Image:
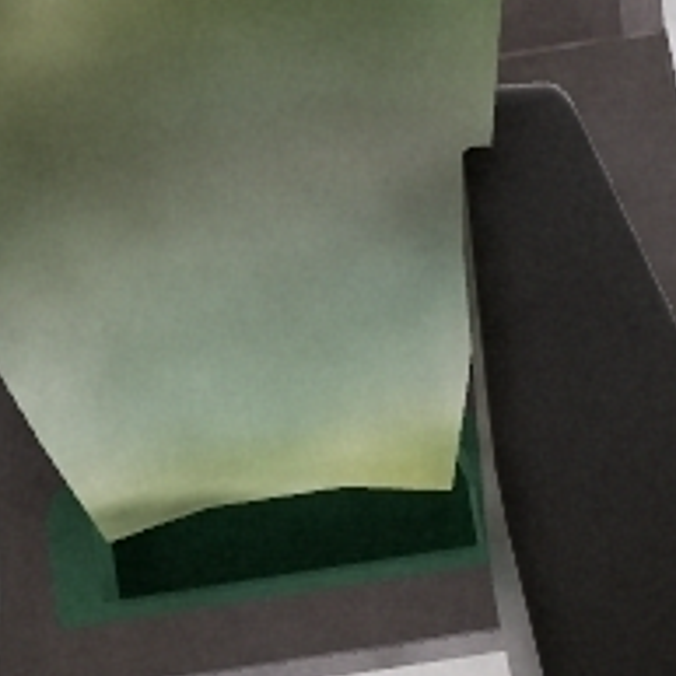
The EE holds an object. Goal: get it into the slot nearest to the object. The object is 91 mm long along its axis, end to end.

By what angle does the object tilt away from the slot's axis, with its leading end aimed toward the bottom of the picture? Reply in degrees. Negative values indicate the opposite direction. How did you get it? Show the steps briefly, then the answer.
Leading end at (272, 470)
50 mm back along its center line: (193, 78)
If it were straight, that would be at (209, 338)
The difference has a component of 264.2 px toward the top of the picture
At about 27.65 px/mm, that's 264.2 / 27.65 = 9.6 mm
Its tail end leans asin(9.6 / 50) = 11° that way, so its leading end points toward the bottom of the picture
Final answer: +11

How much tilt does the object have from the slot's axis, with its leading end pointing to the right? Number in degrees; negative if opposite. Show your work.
Leading end at (272, 470)
50 mm back along its center line: (193, 78)
If it were straight, that would be at (209, 338)
The difference has a component of 16.2 px to the left
At about 27.66 px/mm, that's 16.2 / 27.66 = 0.6 mm
Its tail end leans asin(0.6 / 50) = 1° that way, so its leading end points to the right
Final answer: +1

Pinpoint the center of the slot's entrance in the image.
(280, 492)

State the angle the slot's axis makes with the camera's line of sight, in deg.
5°

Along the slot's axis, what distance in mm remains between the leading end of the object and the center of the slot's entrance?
Unclear from nearly end-on: probably 7 to 26 mm. A look from the side would settle it.

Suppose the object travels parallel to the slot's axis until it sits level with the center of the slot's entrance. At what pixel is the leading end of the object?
(282, 491)
